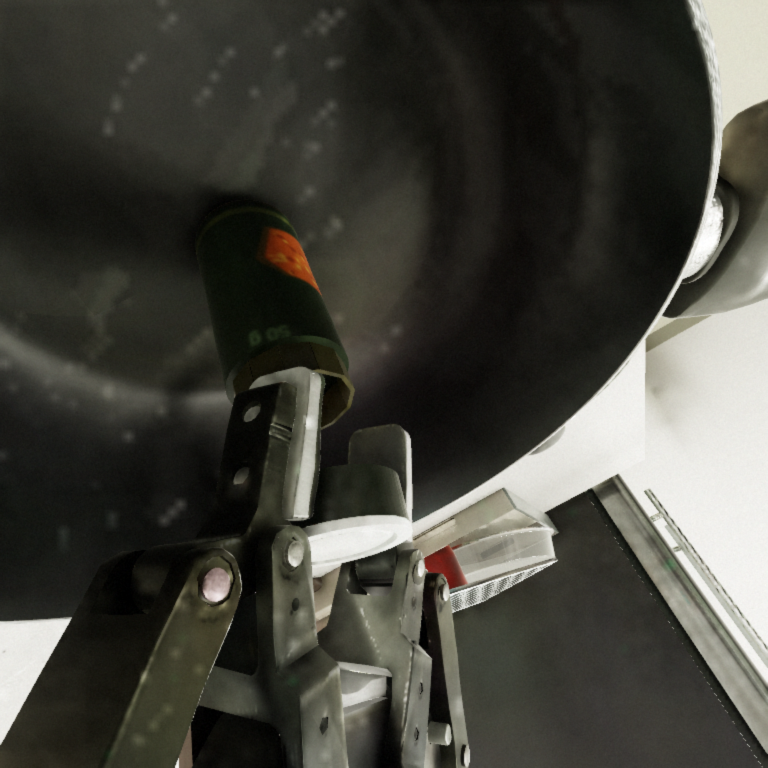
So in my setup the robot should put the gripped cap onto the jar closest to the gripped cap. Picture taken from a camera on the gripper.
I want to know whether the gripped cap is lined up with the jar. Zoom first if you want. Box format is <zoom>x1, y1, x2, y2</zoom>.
<zoom>160, 320, 490, 650</zoom>
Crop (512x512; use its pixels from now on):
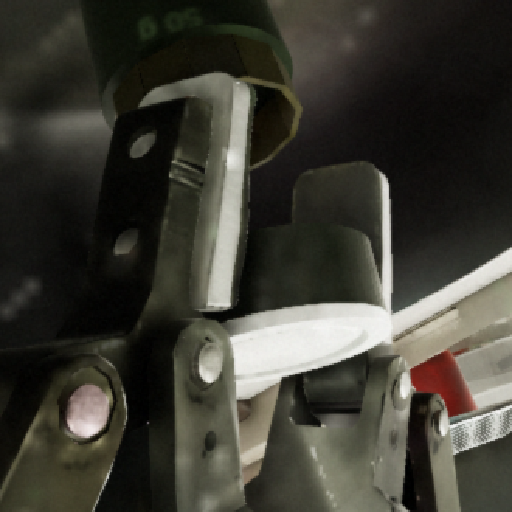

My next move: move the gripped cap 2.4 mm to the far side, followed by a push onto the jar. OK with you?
Not yet. That move goes the wrong way. Swing the gripped cap's rear end 7° right and 3° to the near side, pivoting on its leading end. Shift the gripped cap 2.4 mm to the near side. Then slide it straight on.

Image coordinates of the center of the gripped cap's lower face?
(262, 271)

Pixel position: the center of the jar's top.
(216, 137)

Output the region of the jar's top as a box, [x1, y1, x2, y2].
[124, 78, 301, 188]

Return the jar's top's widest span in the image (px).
185 px

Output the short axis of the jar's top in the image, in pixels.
100 px

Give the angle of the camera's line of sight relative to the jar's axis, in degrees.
56°

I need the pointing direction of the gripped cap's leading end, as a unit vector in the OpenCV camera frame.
[-0.23, -0.82, 0.52]

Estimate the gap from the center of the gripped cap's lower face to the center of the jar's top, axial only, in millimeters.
28.8 mm

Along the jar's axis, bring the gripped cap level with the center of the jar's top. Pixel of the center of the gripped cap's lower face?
(221, 143)
